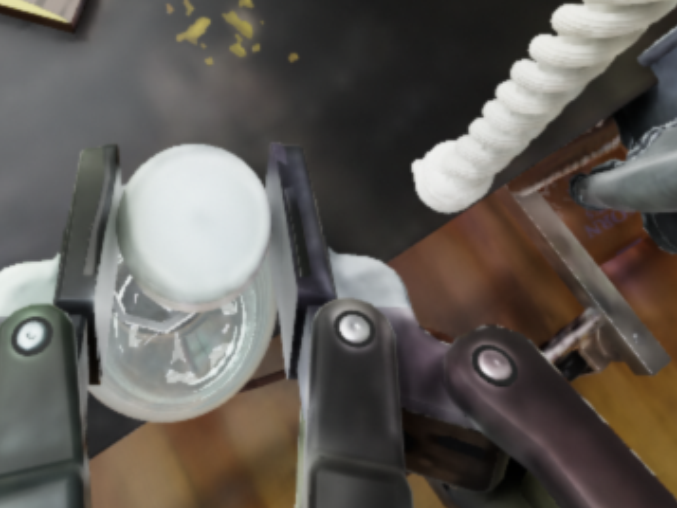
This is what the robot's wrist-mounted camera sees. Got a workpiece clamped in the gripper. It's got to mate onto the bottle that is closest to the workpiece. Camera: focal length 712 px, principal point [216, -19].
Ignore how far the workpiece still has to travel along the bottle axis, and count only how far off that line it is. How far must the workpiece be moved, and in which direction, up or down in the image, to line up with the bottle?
6 mm down
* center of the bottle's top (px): [157, 266]
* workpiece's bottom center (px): [194, 232]
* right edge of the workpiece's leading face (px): [268, 232]
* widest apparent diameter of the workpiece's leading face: 152 px
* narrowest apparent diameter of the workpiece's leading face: 147 px
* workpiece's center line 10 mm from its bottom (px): [194, 220]
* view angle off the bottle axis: 7°
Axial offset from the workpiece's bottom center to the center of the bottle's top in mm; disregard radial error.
Unclear from nearly end-on: roughly 0 to 15 mm. A look from the side would settle it.
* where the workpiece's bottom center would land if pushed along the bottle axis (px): [194, 237]
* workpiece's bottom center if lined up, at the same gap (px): [155, 262]
